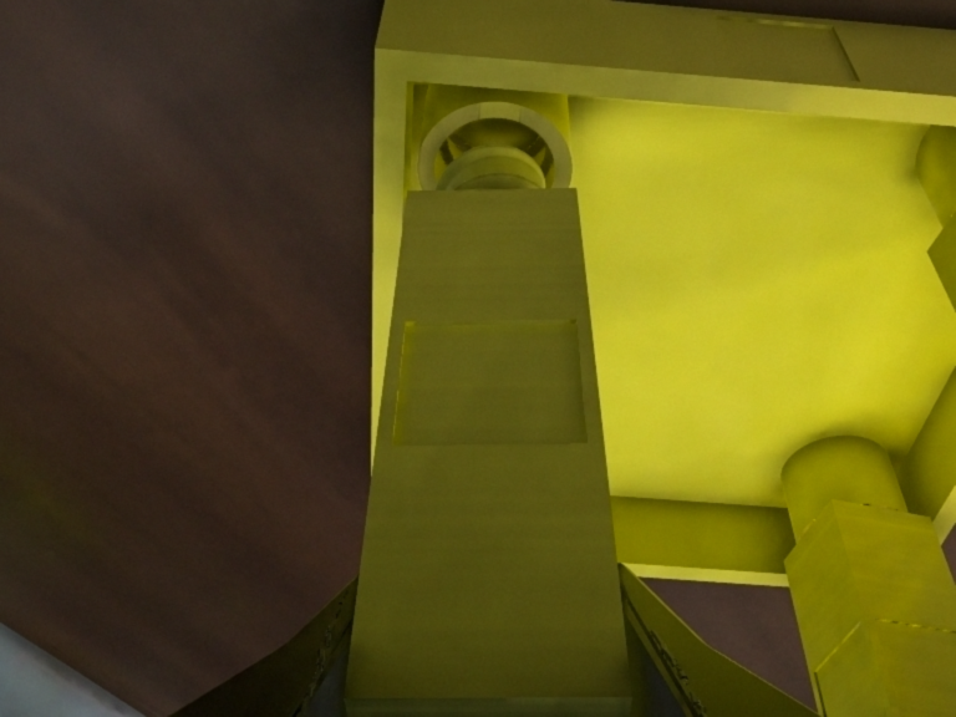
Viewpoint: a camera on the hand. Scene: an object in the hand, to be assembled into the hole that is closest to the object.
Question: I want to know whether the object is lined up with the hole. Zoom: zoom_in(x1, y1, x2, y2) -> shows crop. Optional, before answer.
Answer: zoom_in(240, 0, 790, 550)
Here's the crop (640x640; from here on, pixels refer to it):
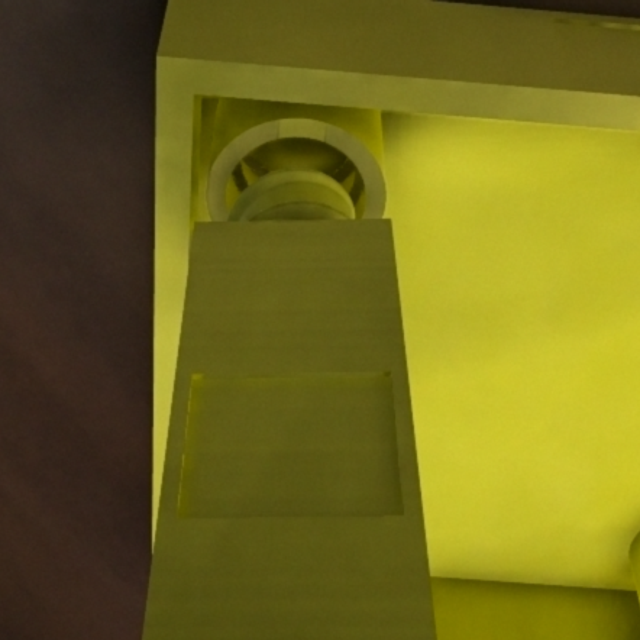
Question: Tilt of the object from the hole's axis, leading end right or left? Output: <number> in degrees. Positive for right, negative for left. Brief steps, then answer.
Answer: Leading end at (295, 216)
50 mm back along its center line: (295, 400)
If it were straight, that would be at (290, 411)
The difference has a component of 4.3 px right
At about 6.96 px/mm, that's 4.3 / 6.96 = 0.6 mm
Its tail end leans asin(0.6 / 50) = 1° that way, so its leading end points left
=> -1
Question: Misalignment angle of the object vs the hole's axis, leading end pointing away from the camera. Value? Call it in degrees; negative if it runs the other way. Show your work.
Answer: If it were straight, the object would be seen about 34° from end-on
It's seen about 31° from end-on
Its tail end leans 34 - 31 = 3° toward the camera, so its leading end points away from the camera
=> 3
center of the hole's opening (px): (295, 199)
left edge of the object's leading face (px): (236, 215)
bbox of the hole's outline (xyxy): [226, 136, 366, 256]
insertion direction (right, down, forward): [0.03, -0.68, 0.73]
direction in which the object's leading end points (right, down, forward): [0.01, -0.65, 0.76]
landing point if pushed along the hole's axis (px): (296, 201)
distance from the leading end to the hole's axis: 0.5 mm
